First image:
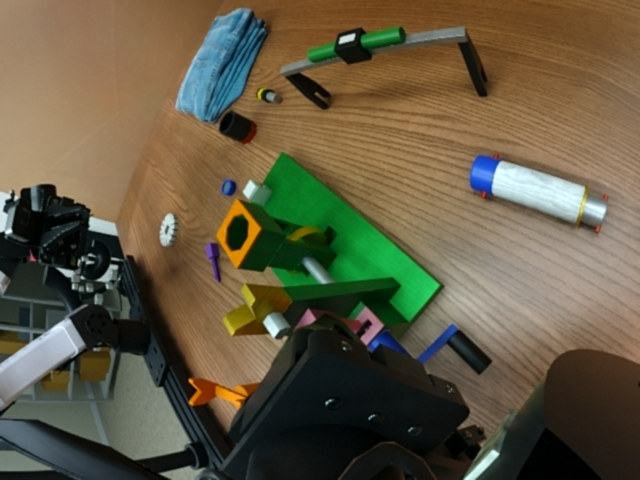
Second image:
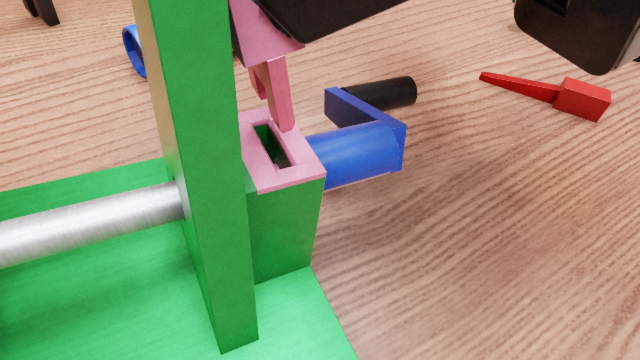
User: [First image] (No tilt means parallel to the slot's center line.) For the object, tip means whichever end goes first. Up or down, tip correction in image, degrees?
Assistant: Up 8°
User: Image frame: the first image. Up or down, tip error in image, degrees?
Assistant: Down 8°
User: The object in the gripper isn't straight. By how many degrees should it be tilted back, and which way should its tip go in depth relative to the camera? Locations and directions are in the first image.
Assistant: 9°, tip away from the camera
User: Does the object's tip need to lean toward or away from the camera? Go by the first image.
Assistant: It needs to lean away from the camera.
